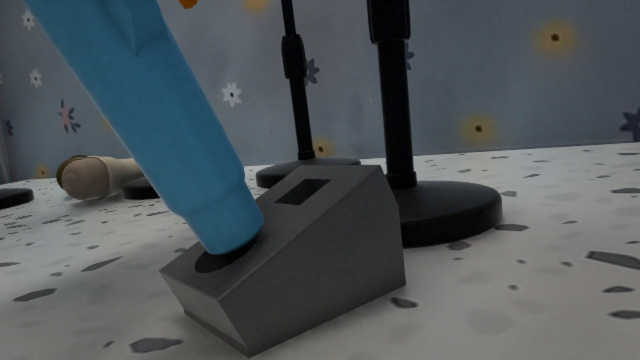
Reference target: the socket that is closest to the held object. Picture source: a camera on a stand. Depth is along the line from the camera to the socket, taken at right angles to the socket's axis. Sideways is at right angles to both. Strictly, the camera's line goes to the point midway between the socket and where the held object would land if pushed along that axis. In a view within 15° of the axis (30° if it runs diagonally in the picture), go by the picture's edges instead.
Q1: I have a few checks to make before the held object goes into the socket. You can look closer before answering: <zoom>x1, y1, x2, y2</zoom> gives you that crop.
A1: <zoom>60, 40, 360, 340</zoom>
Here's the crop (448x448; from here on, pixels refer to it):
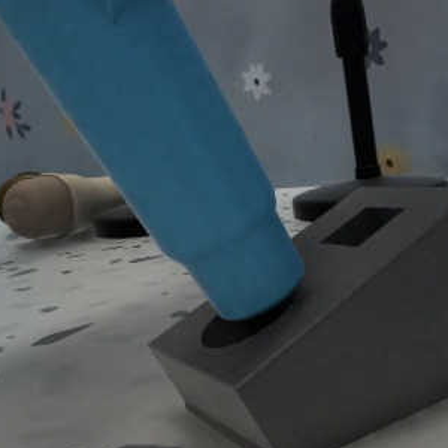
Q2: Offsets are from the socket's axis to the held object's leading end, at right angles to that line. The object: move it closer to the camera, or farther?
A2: Farther
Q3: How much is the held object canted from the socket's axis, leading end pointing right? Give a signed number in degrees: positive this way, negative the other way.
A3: 1
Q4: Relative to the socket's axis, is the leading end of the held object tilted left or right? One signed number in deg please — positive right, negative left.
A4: 1
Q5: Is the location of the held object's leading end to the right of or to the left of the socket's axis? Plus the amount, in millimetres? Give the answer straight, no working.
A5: 5 mm right
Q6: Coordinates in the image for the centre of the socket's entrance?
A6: (249, 313)
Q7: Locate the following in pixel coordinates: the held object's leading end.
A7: (265, 294)
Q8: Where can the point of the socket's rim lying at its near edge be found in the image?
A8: (259, 331)
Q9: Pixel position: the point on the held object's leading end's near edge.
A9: (274, 309)
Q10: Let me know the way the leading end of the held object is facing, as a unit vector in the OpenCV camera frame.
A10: [0.44, 0.84, 0.34]
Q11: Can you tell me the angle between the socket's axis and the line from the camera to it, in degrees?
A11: 69
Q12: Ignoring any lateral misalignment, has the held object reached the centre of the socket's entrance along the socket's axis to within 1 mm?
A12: No
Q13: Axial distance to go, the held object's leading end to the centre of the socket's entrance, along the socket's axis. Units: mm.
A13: 4 mm
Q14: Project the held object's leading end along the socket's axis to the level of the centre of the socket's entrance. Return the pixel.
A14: (272, 306)
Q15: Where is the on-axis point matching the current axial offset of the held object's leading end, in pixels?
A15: (242, 301)
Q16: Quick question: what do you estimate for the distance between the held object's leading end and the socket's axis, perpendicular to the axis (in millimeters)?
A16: 7
